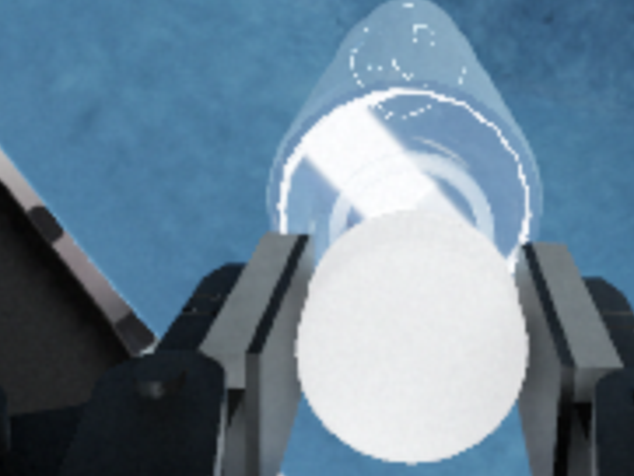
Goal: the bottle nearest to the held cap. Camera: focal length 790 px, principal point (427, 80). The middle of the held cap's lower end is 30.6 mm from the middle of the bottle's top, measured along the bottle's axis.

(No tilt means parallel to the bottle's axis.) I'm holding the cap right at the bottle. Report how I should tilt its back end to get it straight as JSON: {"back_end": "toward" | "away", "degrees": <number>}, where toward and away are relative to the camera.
{"back_end": "away", "degrees": 5}
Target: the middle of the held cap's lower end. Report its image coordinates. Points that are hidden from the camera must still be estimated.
(412, 312)
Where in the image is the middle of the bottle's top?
(411, 236)
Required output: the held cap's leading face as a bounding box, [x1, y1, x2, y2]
[306, 208, 518, 413]
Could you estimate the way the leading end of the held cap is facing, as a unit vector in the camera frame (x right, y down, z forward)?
[-0.02, -0.10, 1.00]
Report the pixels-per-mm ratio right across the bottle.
5.3
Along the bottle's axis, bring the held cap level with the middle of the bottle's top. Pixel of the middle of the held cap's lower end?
(413, 236)
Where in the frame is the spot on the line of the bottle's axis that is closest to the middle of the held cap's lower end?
(410, 312)
